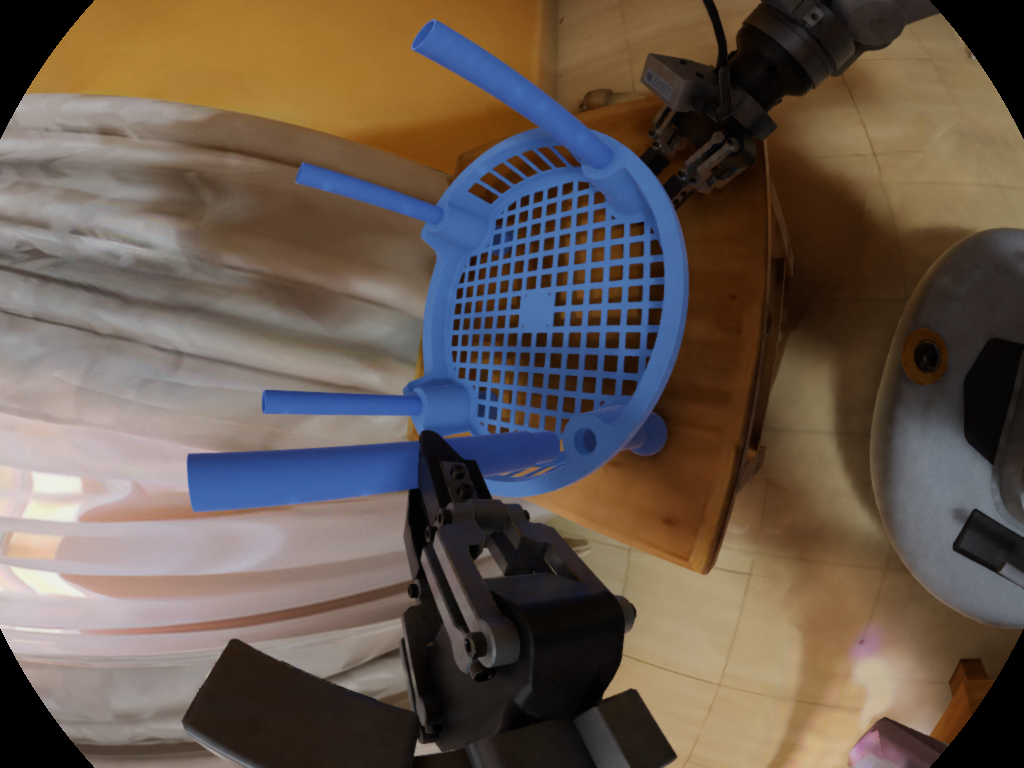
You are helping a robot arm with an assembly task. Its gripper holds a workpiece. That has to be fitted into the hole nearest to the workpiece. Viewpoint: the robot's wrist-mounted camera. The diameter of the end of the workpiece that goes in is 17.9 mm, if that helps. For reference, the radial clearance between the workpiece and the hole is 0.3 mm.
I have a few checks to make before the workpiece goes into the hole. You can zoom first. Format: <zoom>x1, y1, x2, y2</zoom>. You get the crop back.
<zoom>460, 340, 670, 550</zoom>
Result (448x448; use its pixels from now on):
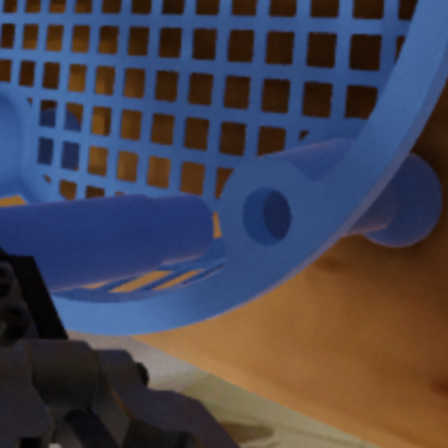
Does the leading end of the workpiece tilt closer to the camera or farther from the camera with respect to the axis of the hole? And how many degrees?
Closer, 4°
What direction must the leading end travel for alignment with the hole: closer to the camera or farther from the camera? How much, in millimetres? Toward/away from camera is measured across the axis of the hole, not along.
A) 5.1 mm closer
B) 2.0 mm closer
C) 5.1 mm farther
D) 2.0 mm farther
C
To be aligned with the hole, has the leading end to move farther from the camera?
Yes
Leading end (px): (191, 225)
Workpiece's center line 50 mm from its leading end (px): (47, 247)
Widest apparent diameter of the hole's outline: 58 px
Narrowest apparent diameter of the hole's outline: 48 px
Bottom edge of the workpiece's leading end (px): (196, 258)
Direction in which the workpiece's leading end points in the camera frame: [0.74, 0.01, 0.67]
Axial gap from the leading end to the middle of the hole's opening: 44.7 mm
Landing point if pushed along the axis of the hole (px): (279, 215)
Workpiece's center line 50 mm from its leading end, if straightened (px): (56, 240)
